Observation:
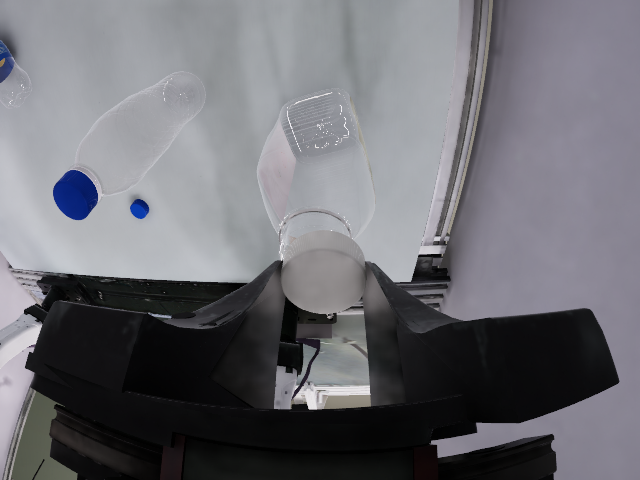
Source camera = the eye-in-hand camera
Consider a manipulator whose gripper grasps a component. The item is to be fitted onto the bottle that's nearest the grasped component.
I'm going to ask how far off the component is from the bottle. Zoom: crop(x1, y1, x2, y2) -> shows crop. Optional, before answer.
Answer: crop(210, 170, 390, 350)
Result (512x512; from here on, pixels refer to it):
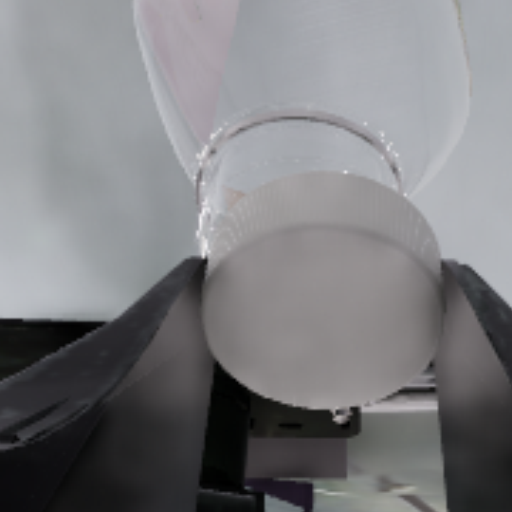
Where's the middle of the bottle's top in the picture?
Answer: [295, 254]
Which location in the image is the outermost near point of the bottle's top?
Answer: [297, 180]
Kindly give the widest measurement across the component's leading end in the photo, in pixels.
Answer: 232
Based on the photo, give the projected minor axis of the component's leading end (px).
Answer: 184
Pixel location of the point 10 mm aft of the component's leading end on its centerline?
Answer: [323, 305]
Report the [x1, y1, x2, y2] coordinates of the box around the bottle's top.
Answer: [199, 181, 392, 317]
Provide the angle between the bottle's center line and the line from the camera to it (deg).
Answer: 46
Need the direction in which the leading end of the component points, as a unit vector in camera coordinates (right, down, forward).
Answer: [0.04, -0.54, 0.84]
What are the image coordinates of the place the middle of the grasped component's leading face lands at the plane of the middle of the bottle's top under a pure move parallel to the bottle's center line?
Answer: [325, 247]
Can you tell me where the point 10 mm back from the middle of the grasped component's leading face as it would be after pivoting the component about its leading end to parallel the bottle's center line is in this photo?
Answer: [323, 311]
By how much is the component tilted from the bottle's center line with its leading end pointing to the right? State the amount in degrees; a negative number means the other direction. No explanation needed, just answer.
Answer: 1
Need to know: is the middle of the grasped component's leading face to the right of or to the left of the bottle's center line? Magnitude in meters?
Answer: 0.0056 m right
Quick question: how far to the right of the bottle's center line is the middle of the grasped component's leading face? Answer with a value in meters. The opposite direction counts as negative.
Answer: 0.0056
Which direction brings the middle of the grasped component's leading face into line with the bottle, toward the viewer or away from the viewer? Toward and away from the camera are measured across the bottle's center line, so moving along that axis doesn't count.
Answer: Away
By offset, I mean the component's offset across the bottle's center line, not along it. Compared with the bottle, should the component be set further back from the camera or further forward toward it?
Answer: Further back
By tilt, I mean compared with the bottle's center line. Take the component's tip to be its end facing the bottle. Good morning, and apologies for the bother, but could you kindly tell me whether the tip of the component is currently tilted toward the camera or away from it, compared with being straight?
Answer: Away
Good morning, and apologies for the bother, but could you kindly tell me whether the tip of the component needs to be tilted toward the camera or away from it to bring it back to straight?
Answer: Toward
